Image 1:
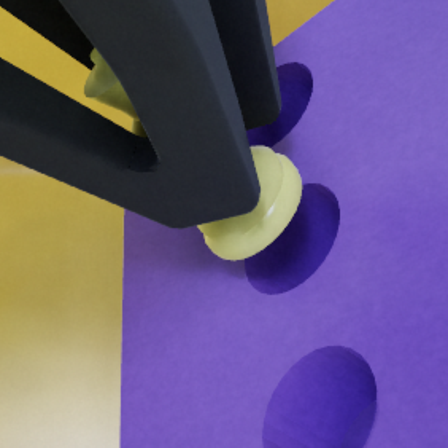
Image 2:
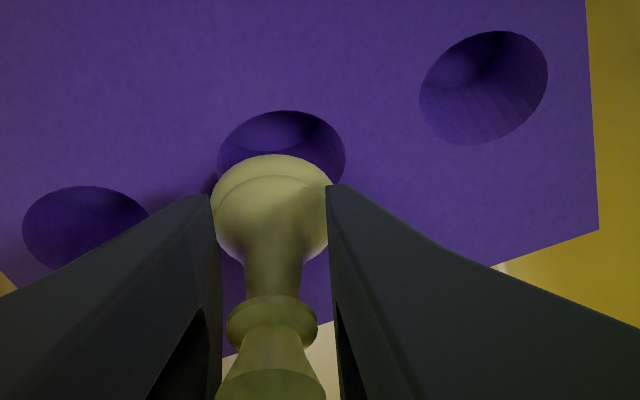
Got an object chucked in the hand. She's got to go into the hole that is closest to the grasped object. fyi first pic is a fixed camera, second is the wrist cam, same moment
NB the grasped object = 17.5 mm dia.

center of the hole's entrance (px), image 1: (290, 237)
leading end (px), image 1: (257, 211)
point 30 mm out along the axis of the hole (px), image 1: (146, 133)
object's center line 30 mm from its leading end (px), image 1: (117, 83)
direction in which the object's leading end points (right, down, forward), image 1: [0.65, 0.61, 0.45]
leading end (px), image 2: (274, 203)
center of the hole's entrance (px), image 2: (281, 164)
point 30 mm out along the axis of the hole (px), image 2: (315, 331)
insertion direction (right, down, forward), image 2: [-0.16, -0.65, 0.74]
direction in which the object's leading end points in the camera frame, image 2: [-0.06, -0.64, 0.76]
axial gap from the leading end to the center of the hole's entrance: 5.9 mm
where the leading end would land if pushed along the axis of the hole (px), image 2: (270, 176)
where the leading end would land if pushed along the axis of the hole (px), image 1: (283, 230)
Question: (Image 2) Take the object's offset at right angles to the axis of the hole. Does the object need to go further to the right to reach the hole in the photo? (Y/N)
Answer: Y
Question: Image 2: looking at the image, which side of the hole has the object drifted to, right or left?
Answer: left
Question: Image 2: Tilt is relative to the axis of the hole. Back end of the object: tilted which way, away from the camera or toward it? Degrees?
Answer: Toward the camera, 2°
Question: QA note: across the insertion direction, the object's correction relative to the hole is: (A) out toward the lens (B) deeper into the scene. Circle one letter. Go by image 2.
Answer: A
